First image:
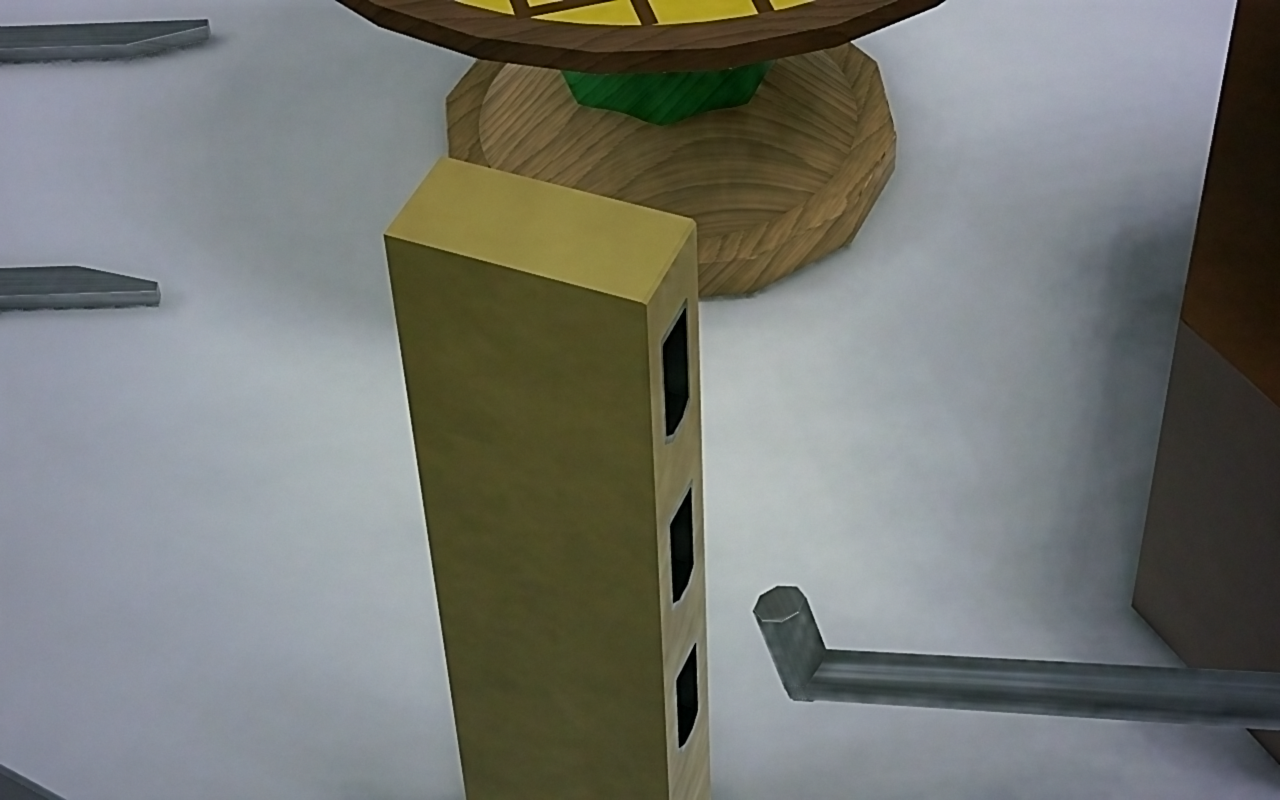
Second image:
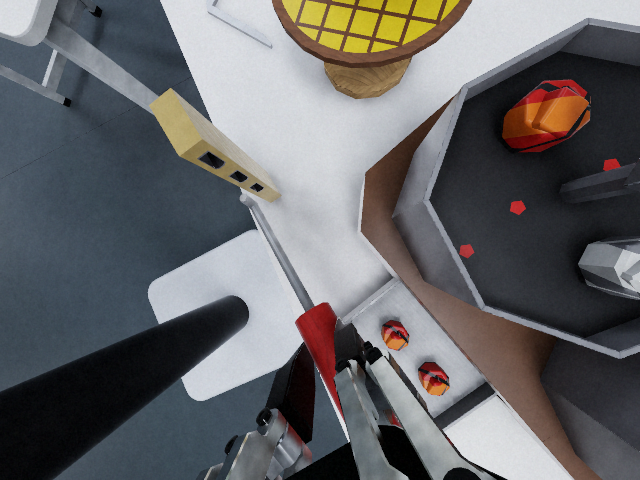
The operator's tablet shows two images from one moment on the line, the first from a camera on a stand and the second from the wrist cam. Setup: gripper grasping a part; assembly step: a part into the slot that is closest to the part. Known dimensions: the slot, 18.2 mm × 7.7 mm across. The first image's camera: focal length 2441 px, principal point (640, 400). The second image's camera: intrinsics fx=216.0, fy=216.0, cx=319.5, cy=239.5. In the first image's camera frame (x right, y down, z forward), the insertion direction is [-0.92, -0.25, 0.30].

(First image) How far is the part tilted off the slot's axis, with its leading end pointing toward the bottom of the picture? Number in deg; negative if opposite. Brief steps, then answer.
Leading end at (773, 645)
50 mm back along its center line: (1128, 664)
If it were straight, that would be at (1129, 754)
The difference has a component of 85.3 px toward the top of the picture
At about 7.73 px/mm, that's 85.3 / 7.73 = 11.0 mm
Its tail end leans asin(11.0 / 50) = 13° that way, so its leading end points toward the bottom of the picture
Answer: +13
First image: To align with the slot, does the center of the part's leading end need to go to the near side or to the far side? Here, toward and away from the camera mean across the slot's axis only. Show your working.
The first image: leading end at (773, 645), slot at (682, 549)
The second image: leading end at (248, 199), slot at (239, 177)
Let g be the gap along the axis, d the offset away from the first image's camera, and s the offset downward in the first image
s ≈ 9.1 mm
In the first image it looks 15.7 mm out along the axis: 0.96 g + 0.27 d = 15.7
In the second image it looks -3.5 mm across the axis (right is positive): 0.8 d - 0.6 s = -3.5
Solving: g = 15.7 mm, d = 2.4 mm
Answer: near side
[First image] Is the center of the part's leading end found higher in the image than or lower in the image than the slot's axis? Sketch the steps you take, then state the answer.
Leading end at (773, 645), slot at (682, 549)
Gap along the axis ≈ 15.7 mm
Pushed straight in, it lands at (667, 613)
Its miss has a component of 65.8 px toward the bottom of the picture
Scale that way ≈ 7.21 px/mm
Offset = 65.8 / 7.21 = 9.1 mm
Answer: lower
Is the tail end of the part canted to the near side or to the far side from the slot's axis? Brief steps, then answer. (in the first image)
If it were straight, the part would be seen about 77° from end-on
It's seen about 65° from end-on
Its tail end leans 77 - 65 = 12° to the near side, so its leading end points to the far side
Answer: near side
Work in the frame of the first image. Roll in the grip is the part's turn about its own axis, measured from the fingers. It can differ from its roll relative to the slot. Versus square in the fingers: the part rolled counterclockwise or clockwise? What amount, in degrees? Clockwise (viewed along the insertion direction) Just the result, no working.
0 deg
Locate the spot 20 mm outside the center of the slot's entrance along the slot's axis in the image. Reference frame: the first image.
(817, 589)
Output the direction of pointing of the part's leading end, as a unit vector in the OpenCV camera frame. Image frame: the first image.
[-0.88, 0.00, 0.47]
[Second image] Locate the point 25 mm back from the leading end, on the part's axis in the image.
(260, 221)
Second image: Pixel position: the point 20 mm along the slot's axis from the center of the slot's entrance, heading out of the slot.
(252, 197)
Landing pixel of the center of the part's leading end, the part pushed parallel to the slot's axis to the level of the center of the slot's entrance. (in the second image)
(238, 183)
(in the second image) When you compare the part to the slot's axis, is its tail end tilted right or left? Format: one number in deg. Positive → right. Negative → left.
-2
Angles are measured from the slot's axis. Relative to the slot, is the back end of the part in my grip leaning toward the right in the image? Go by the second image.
No
